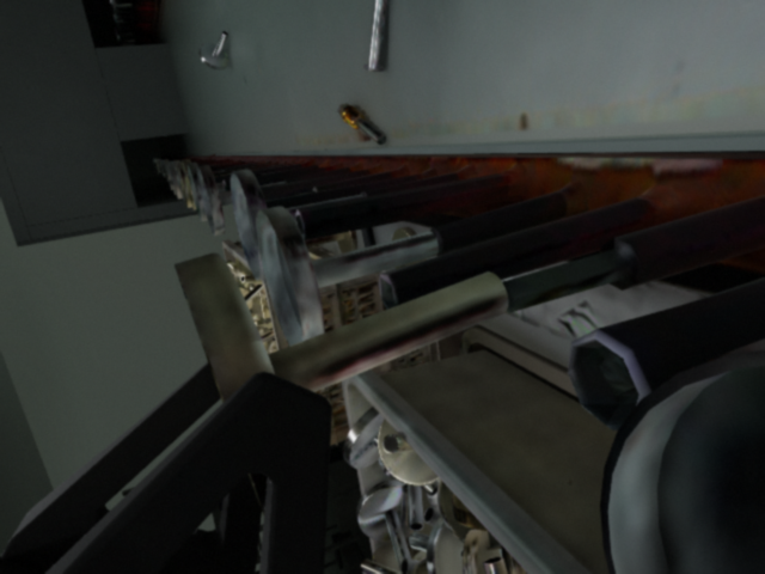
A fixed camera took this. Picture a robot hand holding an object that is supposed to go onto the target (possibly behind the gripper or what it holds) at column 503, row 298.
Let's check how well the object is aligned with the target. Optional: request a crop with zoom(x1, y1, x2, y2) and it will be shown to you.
zoom(390, 220, 520, 350)
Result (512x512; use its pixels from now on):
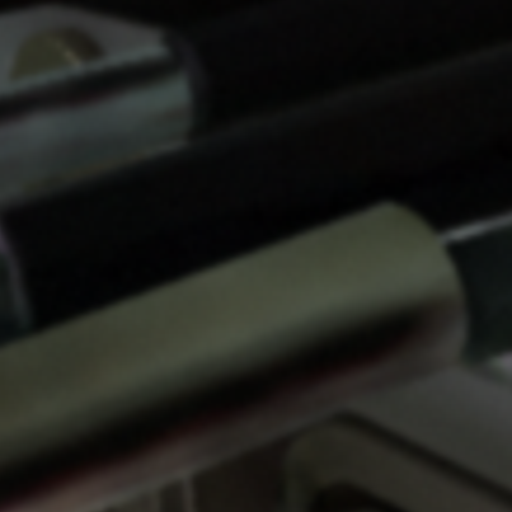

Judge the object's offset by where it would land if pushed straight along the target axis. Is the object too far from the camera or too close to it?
Too far from the camera, by 2.3 mm.

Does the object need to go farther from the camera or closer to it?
Closer to the camera, by 2.3 mm.

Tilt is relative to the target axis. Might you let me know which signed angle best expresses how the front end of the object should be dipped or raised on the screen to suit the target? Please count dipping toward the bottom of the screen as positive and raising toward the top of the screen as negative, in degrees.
+4.7°

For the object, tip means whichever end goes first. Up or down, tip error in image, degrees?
Up 4.7°

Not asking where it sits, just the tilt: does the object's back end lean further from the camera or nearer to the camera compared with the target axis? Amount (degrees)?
further, 1.3°
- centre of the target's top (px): (446, 307)
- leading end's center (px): (410, 286)
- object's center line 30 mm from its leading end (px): (39, 433)

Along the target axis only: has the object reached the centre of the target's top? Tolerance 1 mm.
yes
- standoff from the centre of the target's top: 0.9 mm
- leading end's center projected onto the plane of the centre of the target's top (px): (420, 283)
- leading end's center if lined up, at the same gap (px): (436, 310)
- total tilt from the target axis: 4.8°
